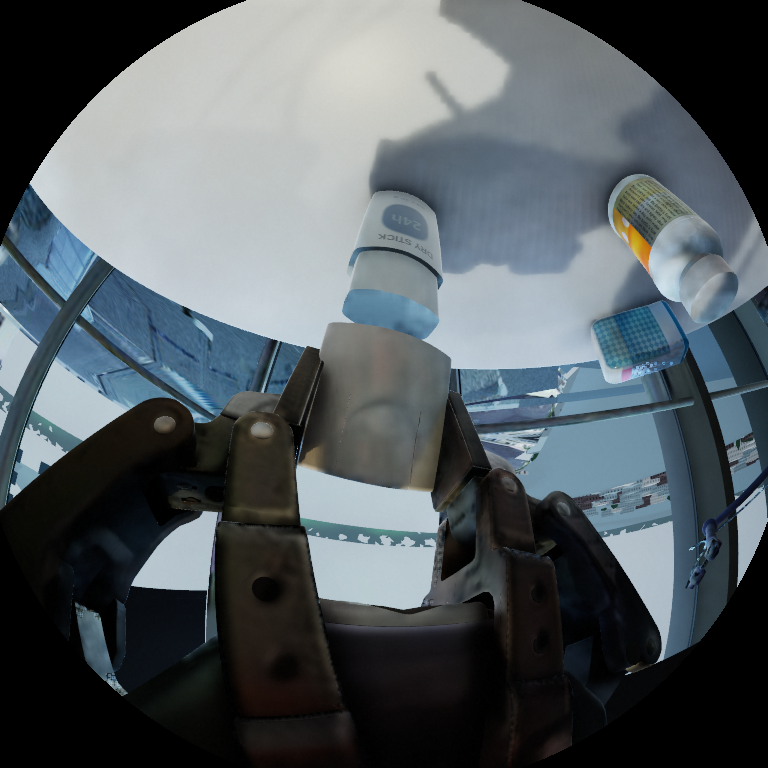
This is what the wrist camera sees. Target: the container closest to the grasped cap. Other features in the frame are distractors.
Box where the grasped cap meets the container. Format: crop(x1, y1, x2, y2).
crop(280, 180, 590, 490)
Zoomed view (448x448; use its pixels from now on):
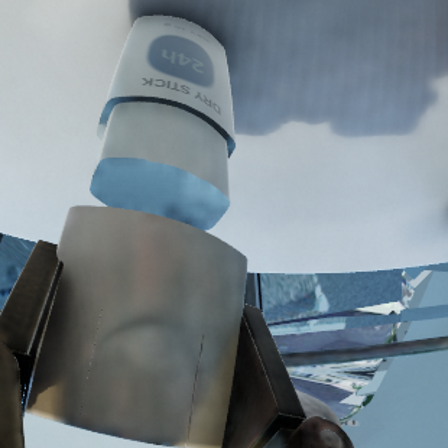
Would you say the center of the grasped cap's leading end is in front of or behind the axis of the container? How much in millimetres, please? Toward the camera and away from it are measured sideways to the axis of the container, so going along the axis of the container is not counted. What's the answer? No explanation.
in front, 5.0 mm
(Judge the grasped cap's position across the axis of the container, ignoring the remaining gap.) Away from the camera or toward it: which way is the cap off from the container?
toward
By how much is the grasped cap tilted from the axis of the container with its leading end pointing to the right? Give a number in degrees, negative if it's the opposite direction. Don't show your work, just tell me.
5
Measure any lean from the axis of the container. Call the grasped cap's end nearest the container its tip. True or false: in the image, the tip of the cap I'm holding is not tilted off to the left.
True
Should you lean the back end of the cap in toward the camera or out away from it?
toward
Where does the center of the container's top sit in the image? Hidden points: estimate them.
x=159, y=197
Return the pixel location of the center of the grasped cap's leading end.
x=154, y=245
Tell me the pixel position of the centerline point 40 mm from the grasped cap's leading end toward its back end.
x=121, y=411
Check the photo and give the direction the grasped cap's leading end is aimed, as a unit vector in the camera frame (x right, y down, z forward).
[0.18, -0.93, 0.32]
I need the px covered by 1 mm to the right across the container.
3.5
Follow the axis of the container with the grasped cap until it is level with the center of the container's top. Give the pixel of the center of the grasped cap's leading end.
x=161, y=185
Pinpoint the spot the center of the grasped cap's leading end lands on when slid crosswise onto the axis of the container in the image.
x=153, y=256
